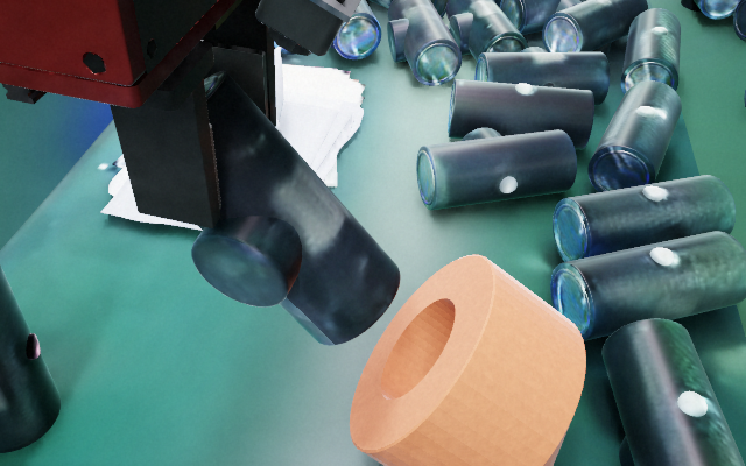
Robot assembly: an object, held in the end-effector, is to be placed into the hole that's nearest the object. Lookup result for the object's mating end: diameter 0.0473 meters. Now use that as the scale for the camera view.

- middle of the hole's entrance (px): (416,347)
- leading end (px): (357,303)
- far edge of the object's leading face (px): (338,287)
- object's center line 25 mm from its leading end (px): (321,265)
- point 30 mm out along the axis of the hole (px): (364,311)
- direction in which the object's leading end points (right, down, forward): [0.59, 0.68, 0.43]
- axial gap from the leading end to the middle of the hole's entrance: 36 mm
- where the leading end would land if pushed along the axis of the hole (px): (422,347)
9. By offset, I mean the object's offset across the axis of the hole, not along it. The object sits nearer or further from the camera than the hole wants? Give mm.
Nearer, 5 mm.
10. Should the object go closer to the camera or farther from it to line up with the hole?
Farther
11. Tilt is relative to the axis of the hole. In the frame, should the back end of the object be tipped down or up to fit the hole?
down
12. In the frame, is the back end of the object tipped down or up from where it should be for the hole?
up
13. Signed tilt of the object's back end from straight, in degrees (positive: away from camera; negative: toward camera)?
-14.0°
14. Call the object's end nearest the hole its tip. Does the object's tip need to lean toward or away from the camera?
It needs to lean toward the camera.
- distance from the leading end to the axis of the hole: 6 mm
